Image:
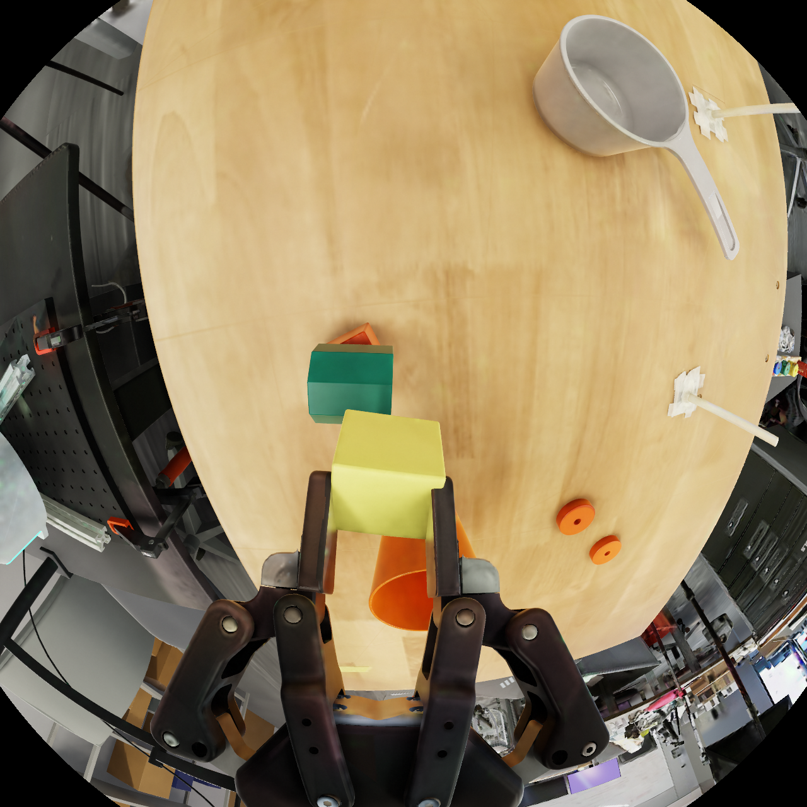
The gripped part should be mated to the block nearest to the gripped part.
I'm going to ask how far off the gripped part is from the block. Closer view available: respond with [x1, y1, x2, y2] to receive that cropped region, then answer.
[230, 290, 510, 570]
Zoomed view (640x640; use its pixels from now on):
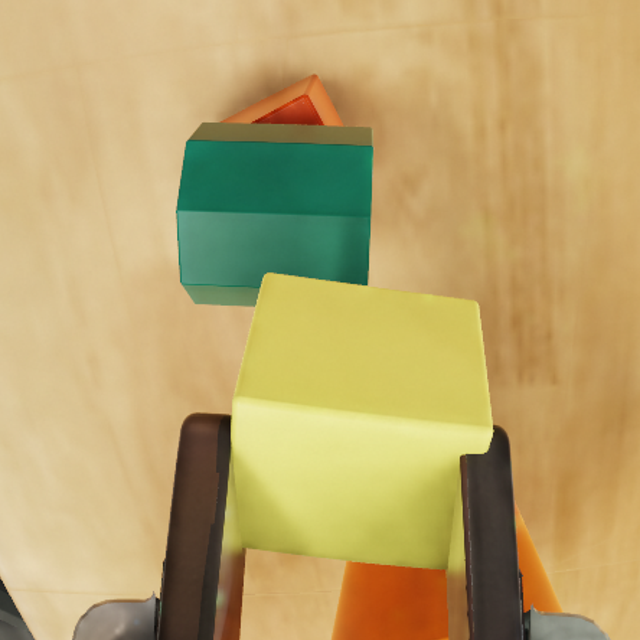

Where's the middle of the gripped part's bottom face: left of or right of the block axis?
Right

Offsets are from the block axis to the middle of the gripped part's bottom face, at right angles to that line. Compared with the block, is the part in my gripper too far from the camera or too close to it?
It's too far from the camera.

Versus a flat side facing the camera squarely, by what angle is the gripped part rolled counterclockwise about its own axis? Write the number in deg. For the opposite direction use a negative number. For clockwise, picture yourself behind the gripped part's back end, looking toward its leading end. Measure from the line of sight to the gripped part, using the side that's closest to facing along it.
-5.7

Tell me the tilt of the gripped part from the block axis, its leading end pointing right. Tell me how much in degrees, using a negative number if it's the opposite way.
0.4

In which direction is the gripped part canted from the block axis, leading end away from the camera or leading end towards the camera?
Towards

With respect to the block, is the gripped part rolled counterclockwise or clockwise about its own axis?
Clockwise

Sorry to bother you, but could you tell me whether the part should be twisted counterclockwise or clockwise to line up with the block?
Counterclockwise

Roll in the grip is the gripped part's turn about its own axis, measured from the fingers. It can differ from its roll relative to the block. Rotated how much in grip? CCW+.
-6.6°

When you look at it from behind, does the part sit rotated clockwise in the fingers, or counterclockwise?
clockwise
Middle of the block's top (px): (272, 252)
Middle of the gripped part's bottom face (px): (359, 363)
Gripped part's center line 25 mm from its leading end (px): (355, 462)
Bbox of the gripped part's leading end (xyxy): [251, 269, 479, 445]
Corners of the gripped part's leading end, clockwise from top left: (264, 269), (479, 298), (443, 445), (251, 421)
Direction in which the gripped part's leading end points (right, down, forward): [-0.02, -0.43, 0.90]
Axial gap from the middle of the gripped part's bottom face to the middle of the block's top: 28.3 mm
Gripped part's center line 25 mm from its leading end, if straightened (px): (357, 458)
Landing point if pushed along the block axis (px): (361, 288)
